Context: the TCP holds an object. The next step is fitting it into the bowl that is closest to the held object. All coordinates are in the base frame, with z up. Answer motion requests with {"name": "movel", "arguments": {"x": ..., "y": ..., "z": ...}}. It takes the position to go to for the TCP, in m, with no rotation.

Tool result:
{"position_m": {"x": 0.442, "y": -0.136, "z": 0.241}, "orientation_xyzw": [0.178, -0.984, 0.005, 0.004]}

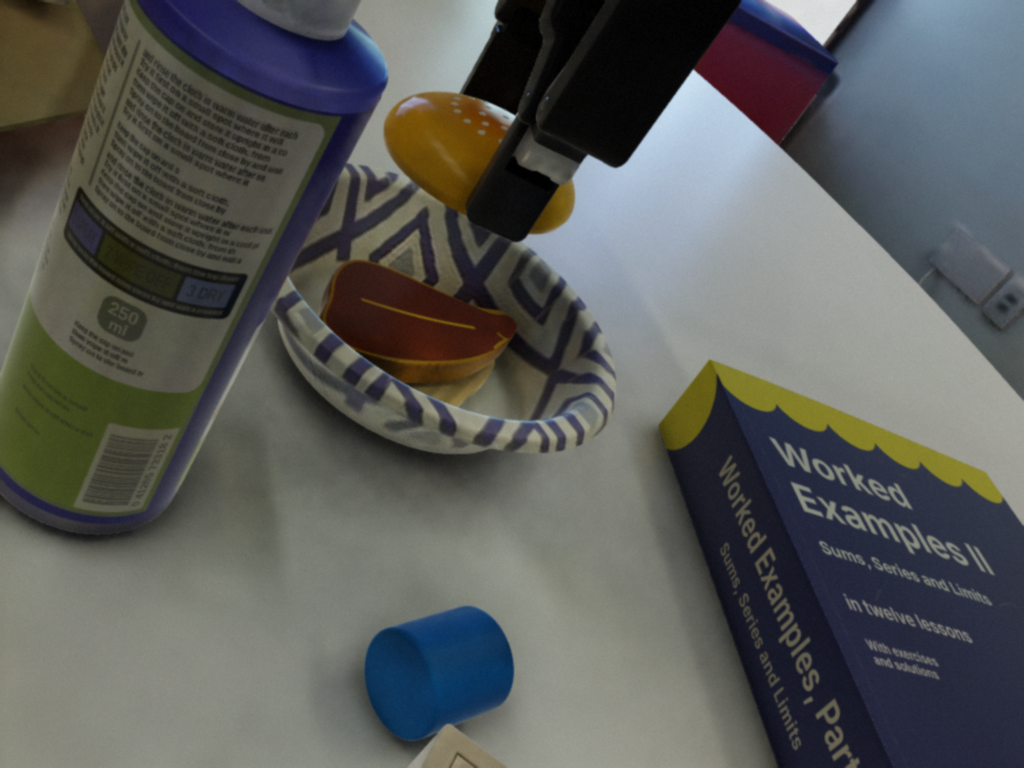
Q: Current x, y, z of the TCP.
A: {"x": 0.442, "y": -0.136, "z": 0.241}
